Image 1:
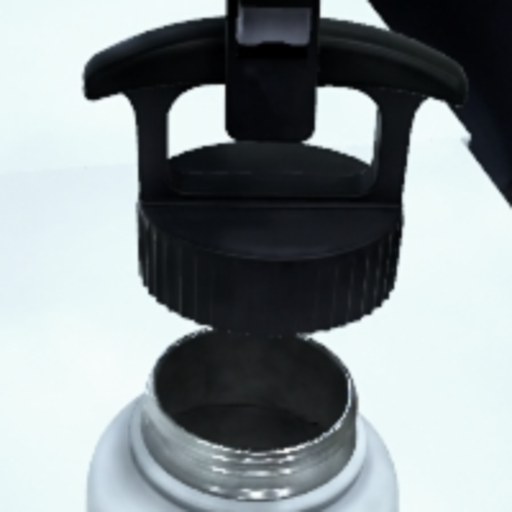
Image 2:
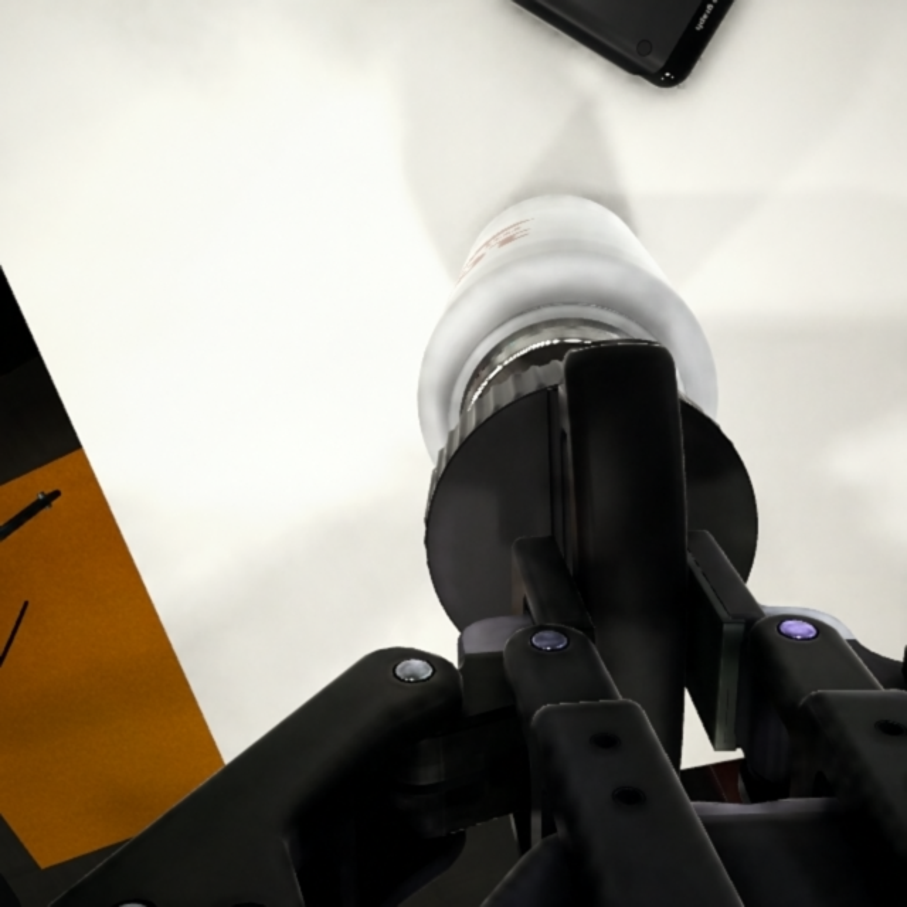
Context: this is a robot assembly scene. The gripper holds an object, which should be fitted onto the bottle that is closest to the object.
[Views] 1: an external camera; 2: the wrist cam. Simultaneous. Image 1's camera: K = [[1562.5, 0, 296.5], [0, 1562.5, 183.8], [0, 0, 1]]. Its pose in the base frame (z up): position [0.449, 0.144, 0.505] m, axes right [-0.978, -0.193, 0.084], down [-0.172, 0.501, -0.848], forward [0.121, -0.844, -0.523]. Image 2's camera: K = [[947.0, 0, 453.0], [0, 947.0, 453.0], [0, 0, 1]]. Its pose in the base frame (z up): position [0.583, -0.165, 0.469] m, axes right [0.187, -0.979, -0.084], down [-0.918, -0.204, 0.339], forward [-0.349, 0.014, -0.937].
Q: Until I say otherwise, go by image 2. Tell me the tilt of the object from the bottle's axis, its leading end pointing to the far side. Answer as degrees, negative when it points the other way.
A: 1
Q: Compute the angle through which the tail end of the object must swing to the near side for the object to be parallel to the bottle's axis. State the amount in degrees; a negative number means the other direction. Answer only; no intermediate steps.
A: -1
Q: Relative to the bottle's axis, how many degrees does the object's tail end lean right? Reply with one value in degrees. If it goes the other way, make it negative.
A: 6
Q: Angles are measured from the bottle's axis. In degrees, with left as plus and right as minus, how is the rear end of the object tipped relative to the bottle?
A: -6°
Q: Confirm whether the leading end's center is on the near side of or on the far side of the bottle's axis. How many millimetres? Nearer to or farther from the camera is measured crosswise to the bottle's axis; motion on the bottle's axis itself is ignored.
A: 1.3 mm to the far side
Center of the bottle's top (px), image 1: (253, 383)
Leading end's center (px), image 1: (267, 269)
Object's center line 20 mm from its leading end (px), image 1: (270, 202)
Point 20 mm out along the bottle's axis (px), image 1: (258, 325)
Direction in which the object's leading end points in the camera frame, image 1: [-0.05, 0.90, 0.44]
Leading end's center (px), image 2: (577, 503)
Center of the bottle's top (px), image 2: (569, 443)
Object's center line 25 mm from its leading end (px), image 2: (594, 547)
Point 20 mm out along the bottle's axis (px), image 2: (572, 470)
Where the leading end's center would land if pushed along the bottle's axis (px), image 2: (571, 447)
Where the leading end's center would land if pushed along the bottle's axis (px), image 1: (257, 382)
